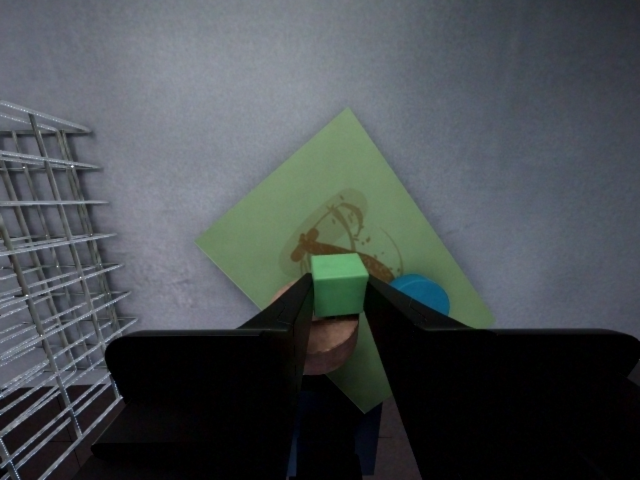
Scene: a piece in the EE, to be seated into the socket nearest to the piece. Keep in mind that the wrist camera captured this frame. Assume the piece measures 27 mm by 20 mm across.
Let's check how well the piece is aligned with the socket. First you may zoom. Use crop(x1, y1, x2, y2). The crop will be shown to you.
crop(270, 230, 420, 380)
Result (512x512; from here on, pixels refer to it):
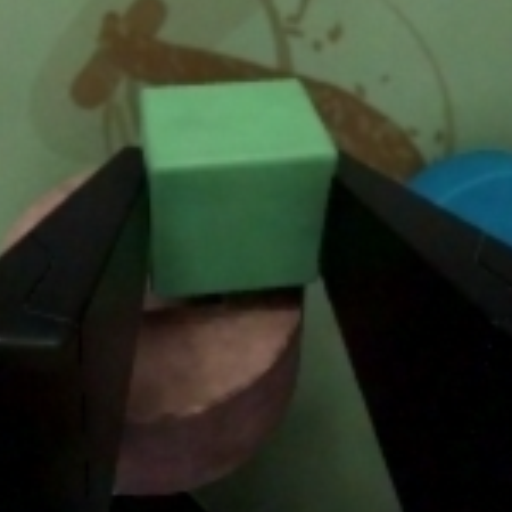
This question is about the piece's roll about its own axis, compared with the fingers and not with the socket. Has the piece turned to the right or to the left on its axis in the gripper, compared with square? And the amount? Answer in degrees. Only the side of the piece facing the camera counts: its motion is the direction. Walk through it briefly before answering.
Across its leading end, its midline runs from (146, 252) to (301, 239)
Square in the fingers, that would run from (145, 246) to (303, 245)
So it's rolled about 6° to the right
=> 6° right
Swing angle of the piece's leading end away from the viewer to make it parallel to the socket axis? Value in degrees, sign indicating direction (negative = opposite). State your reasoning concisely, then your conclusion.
If it were straight, the piece would be seen about 42° from end-on
It's seen about 43° from end-on
Its back end leans 43 - 42 = 1° away from the viewer, so its leading end points toward the viewer
=> 1
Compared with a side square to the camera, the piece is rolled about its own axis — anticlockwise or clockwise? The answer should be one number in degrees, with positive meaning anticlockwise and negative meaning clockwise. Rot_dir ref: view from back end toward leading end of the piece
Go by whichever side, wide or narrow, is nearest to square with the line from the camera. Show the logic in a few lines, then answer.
Across its leading end, its midline runs from (146, 252) to (301, 239)
Square to the camera, that would run from (146, 238) to (305, 253)
So it's rolled about 13° anticlockwise
=> 13
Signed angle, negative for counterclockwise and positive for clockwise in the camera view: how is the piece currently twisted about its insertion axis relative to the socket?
-4°
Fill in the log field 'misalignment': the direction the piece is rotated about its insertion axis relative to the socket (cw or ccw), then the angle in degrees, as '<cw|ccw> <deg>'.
ccw 4
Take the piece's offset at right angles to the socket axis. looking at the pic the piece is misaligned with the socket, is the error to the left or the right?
to the right
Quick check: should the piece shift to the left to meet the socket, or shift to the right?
It should shift to the left.
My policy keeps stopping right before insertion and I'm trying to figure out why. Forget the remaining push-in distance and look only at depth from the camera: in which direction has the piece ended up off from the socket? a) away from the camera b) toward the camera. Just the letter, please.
b
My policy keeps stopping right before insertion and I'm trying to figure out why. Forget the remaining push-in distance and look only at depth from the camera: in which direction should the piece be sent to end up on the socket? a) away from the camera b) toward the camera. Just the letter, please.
a
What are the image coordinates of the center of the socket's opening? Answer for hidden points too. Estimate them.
(146, 260)
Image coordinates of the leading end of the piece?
(224, 245)
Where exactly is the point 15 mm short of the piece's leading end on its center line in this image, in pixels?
(229, 178)
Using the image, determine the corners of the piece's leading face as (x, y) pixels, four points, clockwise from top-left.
(141, 210), (286, 198), (320, 286), (151, 302)
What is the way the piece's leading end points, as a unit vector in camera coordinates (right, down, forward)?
[0.00, 0.88, 0.48]
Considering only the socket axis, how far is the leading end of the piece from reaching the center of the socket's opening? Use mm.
8.3 mm
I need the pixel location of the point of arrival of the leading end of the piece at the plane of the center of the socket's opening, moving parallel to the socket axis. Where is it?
(225, 278)
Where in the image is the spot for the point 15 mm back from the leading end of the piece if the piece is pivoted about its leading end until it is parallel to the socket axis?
(223, 179)
